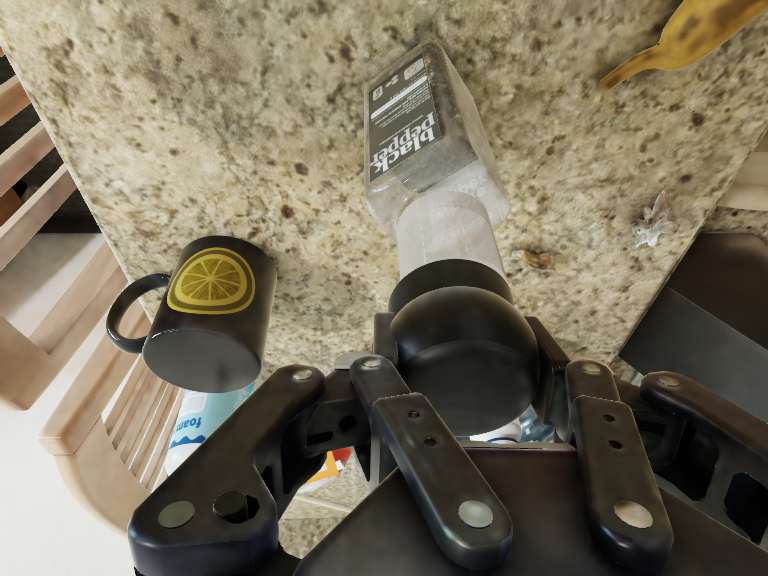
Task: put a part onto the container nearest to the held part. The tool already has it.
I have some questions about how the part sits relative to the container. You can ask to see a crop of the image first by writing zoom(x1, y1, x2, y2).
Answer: zoom(290, 240, 530, 480)
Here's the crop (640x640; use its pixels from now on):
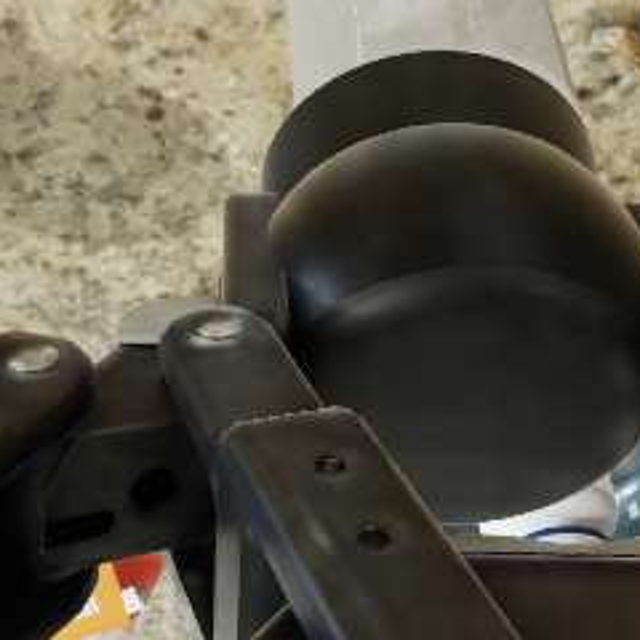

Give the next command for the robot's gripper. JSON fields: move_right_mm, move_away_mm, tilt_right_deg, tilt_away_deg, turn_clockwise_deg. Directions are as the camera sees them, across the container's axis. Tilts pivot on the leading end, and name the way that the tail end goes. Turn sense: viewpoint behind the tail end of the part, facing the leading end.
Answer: {"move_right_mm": 2.8, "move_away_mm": -0.1, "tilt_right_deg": 0, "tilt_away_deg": 9, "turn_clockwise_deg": 0}

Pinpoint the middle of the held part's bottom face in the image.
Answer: (425, 184)

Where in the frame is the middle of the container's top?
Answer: (439, 149)

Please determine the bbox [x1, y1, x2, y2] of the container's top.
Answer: [298, 46, 582, 236]

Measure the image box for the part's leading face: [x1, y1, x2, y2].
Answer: [261, 48, 592, 298]

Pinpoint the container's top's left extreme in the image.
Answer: (298, 172)

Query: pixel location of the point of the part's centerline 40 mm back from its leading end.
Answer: (461, 403)

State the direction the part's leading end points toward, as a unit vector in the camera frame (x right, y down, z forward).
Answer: [0.00, -0.62, 0.78]

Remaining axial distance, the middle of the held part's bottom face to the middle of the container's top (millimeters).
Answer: 6.1 mm

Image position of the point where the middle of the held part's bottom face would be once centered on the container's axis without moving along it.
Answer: (444, 180)

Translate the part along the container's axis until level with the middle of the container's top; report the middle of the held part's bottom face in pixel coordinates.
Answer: (420, 152)
